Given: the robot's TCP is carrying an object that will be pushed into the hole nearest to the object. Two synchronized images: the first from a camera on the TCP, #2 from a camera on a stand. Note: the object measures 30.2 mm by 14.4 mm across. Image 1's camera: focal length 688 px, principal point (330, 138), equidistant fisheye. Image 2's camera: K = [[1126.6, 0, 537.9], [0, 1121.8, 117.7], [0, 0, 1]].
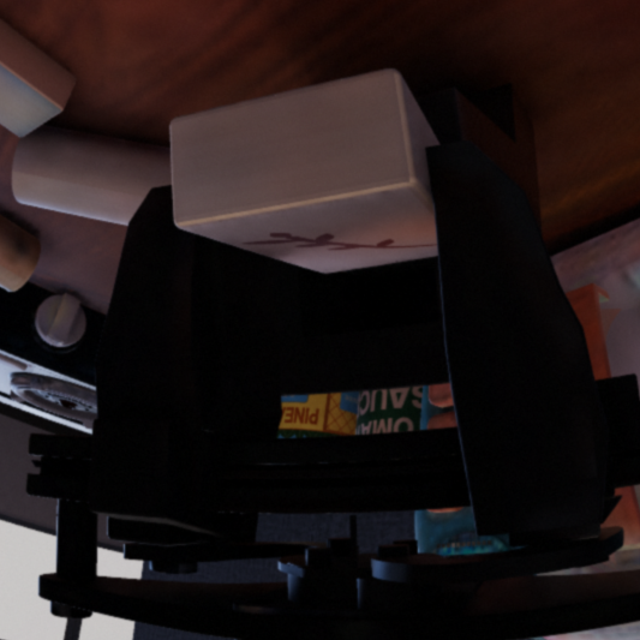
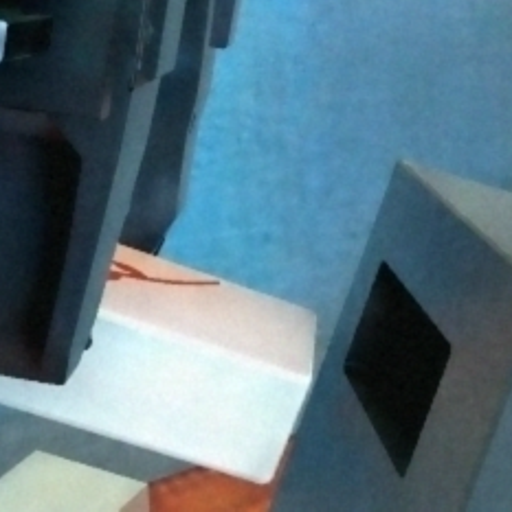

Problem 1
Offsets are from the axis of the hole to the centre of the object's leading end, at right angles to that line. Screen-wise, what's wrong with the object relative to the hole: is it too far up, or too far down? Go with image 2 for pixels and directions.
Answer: It's too far down on the screen.
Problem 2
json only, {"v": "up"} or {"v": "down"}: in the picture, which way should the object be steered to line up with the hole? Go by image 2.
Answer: {"v": "up"}
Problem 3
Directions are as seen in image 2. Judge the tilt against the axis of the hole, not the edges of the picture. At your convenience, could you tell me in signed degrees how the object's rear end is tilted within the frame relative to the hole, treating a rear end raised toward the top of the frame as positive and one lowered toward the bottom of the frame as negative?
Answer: +6°
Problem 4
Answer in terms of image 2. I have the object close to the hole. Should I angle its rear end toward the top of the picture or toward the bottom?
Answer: Bottom
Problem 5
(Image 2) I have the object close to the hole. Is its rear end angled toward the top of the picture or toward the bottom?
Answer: Top
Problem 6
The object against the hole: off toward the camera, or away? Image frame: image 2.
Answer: away
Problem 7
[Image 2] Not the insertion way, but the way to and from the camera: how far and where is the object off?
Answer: 13.7 mm too far from the camera
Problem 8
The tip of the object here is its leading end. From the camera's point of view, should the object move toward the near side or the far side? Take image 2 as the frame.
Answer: Toward the near side.
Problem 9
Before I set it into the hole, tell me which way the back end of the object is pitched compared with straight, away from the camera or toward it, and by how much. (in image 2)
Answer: Away from the camera by 12°
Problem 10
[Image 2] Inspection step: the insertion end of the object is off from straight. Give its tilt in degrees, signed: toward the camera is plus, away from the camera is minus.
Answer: 12°
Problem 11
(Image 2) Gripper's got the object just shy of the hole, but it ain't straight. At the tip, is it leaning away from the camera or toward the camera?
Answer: Toward
